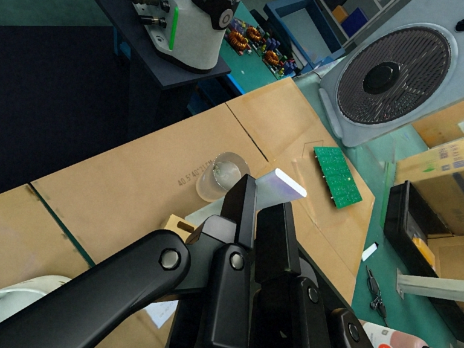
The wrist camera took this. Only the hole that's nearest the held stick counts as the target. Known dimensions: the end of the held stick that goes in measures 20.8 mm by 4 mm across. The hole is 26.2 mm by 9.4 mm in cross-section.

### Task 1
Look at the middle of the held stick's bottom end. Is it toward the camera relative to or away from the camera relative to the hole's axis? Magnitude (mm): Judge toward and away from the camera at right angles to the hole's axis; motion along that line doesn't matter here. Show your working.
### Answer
Leading end at (192, 221), hole at (185, 227)
Gap along the axis ≈ 61.4 mm
Pushed straight in, it lands at (178, 226)
Its miss has a component of 6.7 px toward the camera
Scale that way ≈ 0.72 px/mm
Offset = 6.7 / 0.72 = 9.3 mm
=> Toward, 9.3 mm
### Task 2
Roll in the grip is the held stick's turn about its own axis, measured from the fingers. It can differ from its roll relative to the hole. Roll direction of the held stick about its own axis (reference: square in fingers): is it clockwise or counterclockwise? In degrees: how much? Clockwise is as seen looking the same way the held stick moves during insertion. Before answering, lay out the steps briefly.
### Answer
Across its leading end, its midline runs from (184, 217) to (200, 226)
Square in the fingers, that would run from (184, 218) to (200, 225)
So it's rolled about 2° clockwise
=> Clockwise, 2 deg
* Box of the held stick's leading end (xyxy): [183, 216, 200, 227]
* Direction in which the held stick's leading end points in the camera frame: [-0.48, 0.33, 0.81]
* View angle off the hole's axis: 16 deg
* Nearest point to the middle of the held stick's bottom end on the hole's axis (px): (200, 222)
